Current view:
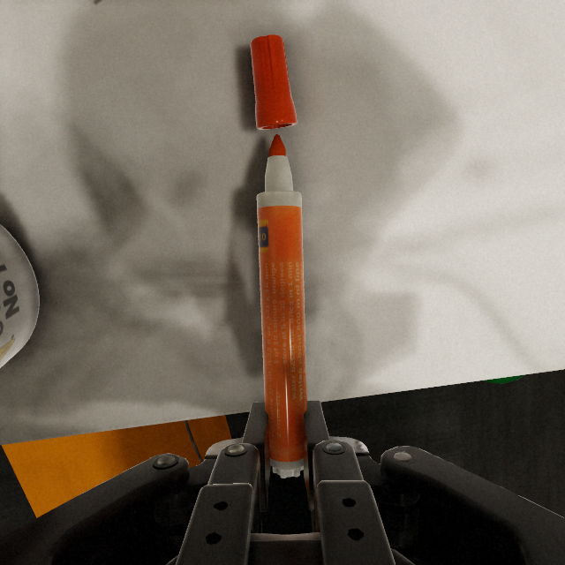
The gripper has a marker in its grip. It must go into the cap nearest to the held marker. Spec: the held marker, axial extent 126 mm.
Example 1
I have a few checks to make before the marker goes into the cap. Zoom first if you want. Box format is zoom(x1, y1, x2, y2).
zoom(220, 90, 330, 200)
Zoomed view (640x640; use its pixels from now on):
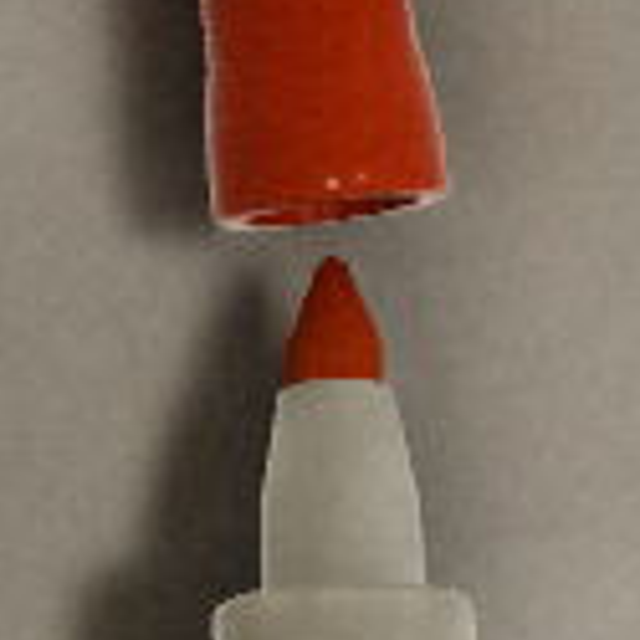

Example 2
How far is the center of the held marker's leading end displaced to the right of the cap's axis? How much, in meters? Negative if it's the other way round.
-0.0004

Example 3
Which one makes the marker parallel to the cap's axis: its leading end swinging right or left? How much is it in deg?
Left, 5°

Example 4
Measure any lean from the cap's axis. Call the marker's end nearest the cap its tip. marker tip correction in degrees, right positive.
-5

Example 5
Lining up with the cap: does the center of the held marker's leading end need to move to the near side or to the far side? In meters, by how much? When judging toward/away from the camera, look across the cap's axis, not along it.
Unclear from this view: somewhere between 0.0020 m to the near side and 0.0110 m to the far side. I'd look again from closer, or from another side.

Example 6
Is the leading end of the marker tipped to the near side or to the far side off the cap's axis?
Far side

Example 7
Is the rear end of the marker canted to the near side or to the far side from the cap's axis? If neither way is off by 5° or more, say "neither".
Near side
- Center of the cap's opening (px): [331, 211]
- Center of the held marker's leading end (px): [331, 255]
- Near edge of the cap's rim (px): [330, 201]
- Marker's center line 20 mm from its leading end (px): [342, 577]
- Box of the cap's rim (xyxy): [243, 195, 420, 226]
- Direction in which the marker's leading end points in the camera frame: [-0.03, -1.00, -0.05]
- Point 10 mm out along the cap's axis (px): [352, 378]
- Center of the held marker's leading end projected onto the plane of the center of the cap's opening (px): [326, 211]
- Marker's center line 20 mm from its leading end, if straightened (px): [370, 580]
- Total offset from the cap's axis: 0.0004 m
